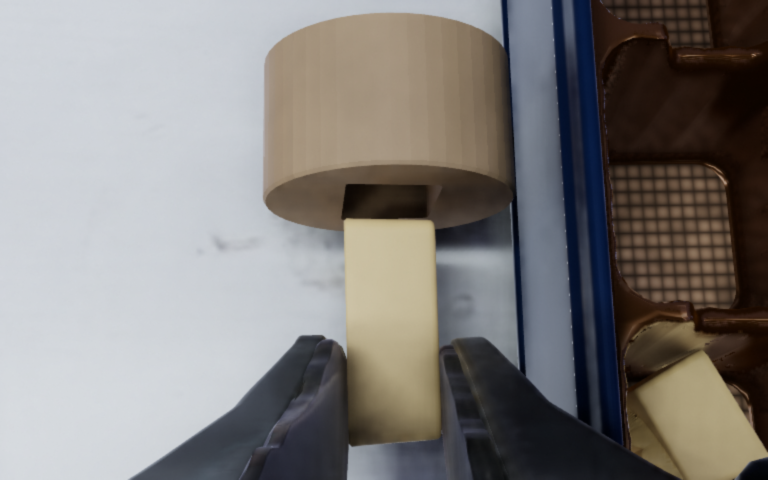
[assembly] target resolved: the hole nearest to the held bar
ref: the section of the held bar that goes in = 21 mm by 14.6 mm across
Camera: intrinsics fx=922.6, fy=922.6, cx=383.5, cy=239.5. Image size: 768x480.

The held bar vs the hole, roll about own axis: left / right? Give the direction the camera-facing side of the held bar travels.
left
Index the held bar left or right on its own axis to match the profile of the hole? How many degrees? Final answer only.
right, 4 degrees
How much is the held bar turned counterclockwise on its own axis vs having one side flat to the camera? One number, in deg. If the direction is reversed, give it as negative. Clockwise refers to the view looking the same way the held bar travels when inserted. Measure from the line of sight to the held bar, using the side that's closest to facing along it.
-1
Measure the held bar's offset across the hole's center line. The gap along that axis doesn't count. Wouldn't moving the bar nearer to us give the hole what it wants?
Yes
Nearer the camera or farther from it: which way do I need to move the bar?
Nearer the camera.
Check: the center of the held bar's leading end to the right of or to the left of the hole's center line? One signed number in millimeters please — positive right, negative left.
-0.2
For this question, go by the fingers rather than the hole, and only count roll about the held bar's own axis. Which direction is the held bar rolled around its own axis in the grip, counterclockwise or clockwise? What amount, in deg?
clockwise, 2 degrees
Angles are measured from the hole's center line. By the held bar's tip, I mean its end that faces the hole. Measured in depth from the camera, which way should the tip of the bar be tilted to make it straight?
Away from the camera
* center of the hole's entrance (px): x=389, y=203
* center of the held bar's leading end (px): x=388, y=224
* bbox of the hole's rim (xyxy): [341, 183, 441, 219]
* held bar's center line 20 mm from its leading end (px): x=392, y=343
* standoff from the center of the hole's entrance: 3.1 mm
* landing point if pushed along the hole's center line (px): x=388, y=206
